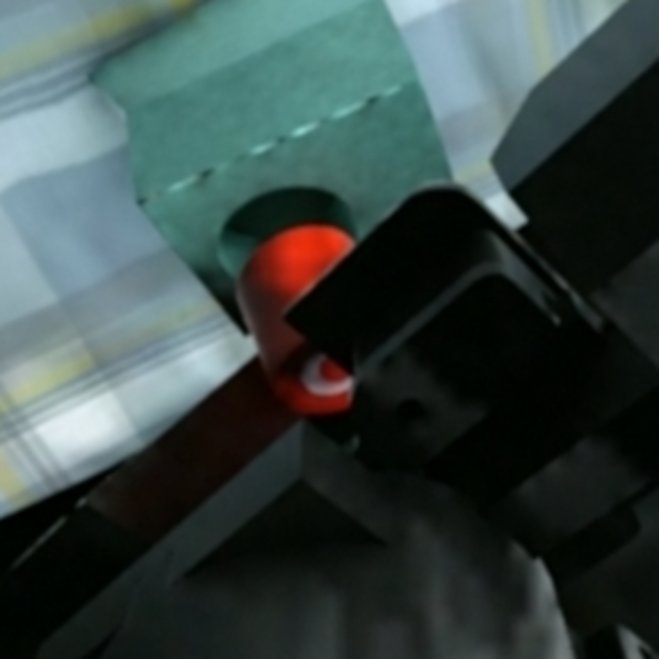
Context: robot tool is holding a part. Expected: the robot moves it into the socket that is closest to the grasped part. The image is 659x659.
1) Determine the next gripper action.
Swing the part's back end 8° left, pivoting on its leading end. Move the part 4.4 mm towards the camera. Then slide it straight in.
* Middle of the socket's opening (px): (288, 240)
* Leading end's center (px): (298, 276)
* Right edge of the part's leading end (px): (358, 253)
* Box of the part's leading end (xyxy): [235, 225, 358, 322]
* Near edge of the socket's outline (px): (274, 189)
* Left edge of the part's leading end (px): (237, 298)
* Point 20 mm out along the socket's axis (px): (305, 306)
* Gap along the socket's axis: 7.3 mm
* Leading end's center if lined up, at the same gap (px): (294, 263)
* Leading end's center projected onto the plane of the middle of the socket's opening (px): (291, 253)
